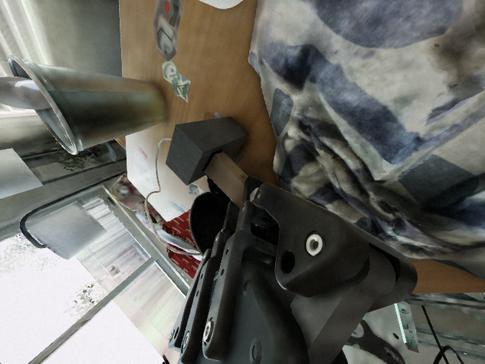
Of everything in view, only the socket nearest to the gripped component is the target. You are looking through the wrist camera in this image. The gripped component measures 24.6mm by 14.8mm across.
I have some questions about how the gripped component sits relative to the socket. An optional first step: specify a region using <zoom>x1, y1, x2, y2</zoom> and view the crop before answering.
<zoom>160, 120, 260, 220</zoom>
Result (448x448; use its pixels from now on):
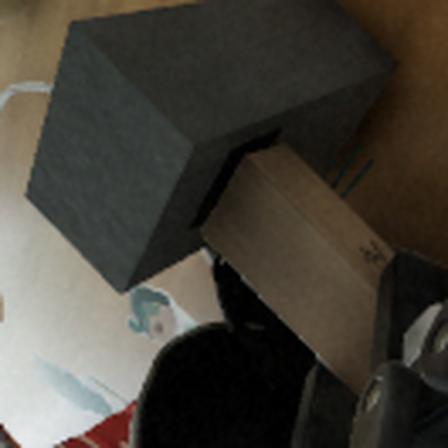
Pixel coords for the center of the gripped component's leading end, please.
(241, 187)
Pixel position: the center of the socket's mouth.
(234, 180)
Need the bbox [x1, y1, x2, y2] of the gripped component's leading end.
[197, 141, 285, 233]
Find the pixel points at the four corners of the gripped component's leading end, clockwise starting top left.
(244, 154), (285, 141), (239, 216), (197, 233)
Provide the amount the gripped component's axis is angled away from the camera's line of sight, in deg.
70°
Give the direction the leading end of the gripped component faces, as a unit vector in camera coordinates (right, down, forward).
[-0.70, -0.71, 0.11]
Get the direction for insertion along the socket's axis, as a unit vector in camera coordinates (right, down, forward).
[-0.71, -0.71, 0.07]
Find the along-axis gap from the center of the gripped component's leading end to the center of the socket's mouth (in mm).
2 mm
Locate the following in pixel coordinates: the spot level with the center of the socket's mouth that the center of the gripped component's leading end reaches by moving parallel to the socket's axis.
(233, 180)
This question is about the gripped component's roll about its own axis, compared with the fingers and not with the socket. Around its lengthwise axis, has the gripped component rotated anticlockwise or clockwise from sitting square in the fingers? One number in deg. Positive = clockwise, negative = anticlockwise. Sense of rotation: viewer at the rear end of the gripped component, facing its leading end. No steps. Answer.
-5
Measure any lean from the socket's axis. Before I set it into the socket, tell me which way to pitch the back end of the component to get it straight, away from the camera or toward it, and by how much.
Away from the camera by 3°
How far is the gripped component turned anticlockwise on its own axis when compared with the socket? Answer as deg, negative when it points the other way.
-5
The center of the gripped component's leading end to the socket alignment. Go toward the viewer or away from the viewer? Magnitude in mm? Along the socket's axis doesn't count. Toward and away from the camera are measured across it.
Hard to tell from this view: probably between 2 mm toward and 9 mm away. A closer look or another angle would help.
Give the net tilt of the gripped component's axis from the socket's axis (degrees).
3°
